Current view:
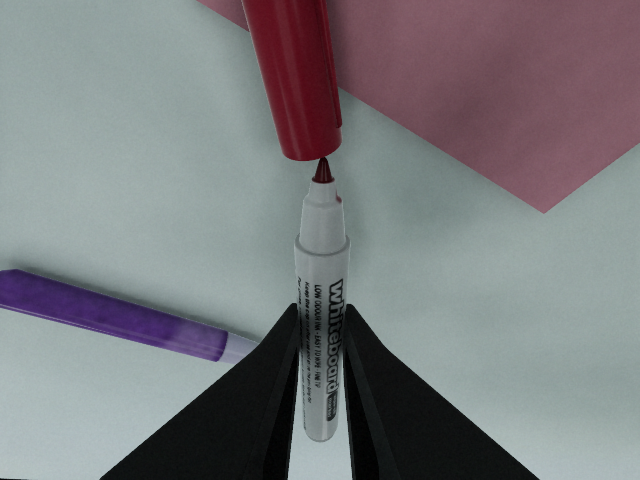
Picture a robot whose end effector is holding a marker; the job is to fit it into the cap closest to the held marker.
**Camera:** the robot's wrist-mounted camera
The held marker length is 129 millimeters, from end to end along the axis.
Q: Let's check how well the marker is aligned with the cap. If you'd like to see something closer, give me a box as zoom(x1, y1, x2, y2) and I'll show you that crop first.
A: zoom(250, 90, 390, 230)
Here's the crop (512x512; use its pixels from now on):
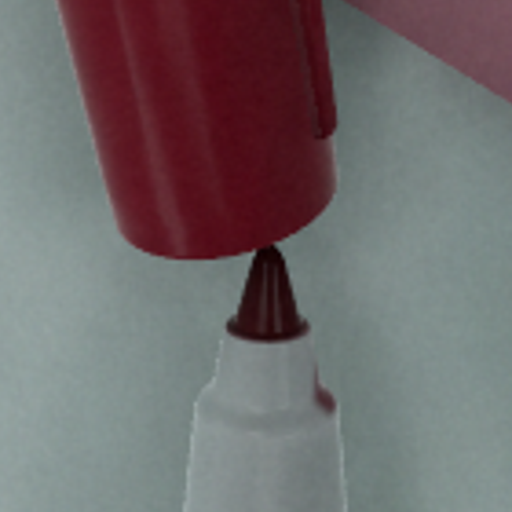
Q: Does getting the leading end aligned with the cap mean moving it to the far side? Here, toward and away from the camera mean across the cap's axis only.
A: Yes
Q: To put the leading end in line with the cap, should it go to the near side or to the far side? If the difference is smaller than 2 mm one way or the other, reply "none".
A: Far side
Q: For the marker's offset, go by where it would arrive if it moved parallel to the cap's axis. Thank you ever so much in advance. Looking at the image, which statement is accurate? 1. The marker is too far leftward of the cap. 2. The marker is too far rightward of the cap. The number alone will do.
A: 2
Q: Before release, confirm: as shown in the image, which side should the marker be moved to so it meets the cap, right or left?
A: Left
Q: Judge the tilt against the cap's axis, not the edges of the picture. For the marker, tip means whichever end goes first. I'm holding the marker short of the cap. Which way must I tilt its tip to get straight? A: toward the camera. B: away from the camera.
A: A
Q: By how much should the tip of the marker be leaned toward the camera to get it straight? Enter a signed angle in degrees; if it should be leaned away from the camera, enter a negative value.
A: 11°
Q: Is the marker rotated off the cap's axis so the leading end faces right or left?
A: Right
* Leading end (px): (268, 239)
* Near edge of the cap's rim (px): (235, 250)
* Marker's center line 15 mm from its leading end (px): (265, 437)
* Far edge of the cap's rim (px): (217, 152)
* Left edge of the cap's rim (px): (127, 219)
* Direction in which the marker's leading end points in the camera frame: [0.01, -0.84, -0.55]
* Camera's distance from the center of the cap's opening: 8.5 cm
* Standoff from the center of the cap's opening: 2 mm
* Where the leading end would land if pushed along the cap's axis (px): (264, 215)
